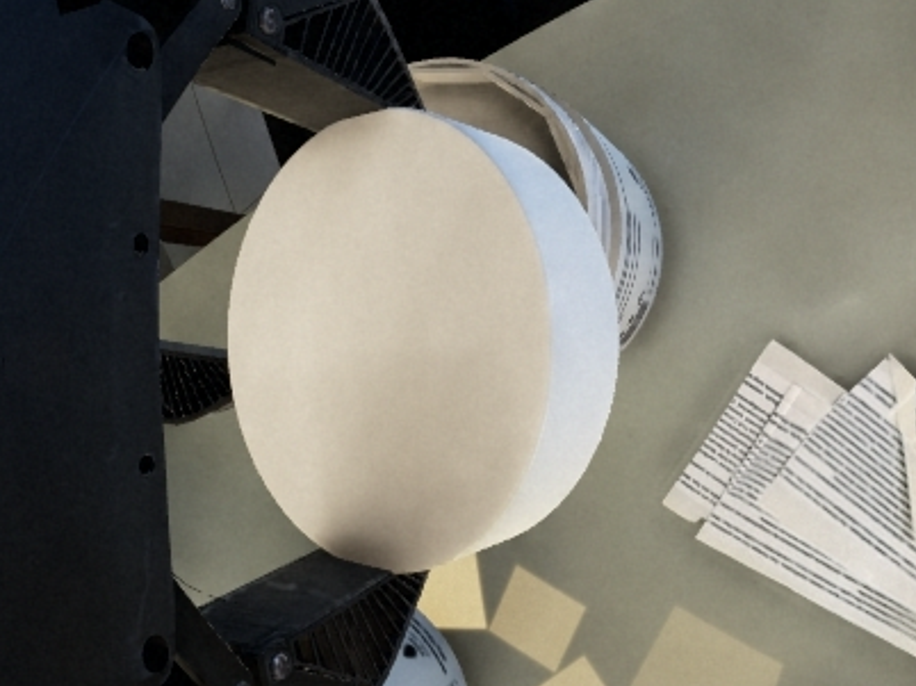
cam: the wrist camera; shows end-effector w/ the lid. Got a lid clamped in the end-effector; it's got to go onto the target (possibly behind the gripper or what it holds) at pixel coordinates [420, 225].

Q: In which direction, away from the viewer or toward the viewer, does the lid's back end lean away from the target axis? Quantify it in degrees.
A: away, 13°
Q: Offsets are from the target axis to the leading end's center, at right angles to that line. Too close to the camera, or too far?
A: Too close.
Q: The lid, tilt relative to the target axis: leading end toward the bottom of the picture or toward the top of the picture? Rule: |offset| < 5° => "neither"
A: neither
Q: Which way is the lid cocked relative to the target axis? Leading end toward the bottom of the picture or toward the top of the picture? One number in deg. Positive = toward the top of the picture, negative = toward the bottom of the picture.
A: 2
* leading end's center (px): (433, 339)
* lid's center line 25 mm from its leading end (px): (359, 340)
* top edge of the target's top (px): (451, 57)
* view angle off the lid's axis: 41°
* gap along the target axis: 17.5 mm
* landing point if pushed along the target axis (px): (463, 338)
